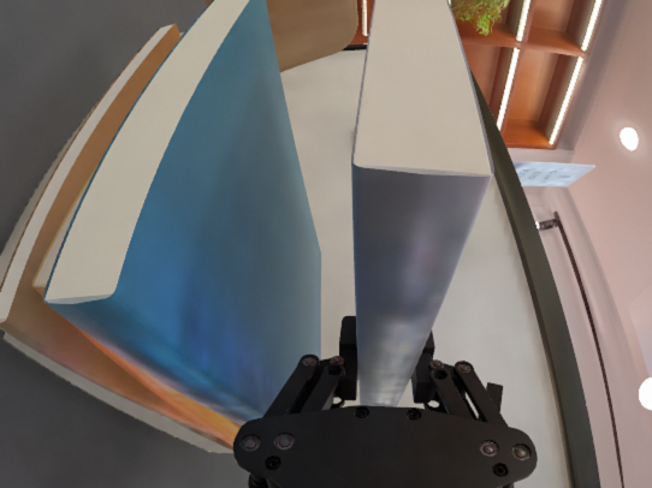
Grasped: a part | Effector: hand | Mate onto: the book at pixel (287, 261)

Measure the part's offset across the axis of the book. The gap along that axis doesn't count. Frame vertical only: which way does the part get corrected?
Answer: Toward the bottom
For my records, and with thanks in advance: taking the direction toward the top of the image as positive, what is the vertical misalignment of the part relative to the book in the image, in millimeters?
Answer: +22.0 mm
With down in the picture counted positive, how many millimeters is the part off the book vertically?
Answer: -22.0 mm
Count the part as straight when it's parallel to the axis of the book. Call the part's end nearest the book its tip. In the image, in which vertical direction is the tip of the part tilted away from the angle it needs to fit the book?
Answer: Up
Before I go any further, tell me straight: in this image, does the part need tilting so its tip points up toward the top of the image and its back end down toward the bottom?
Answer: No
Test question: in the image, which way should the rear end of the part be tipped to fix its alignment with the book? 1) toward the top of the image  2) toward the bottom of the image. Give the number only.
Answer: 1
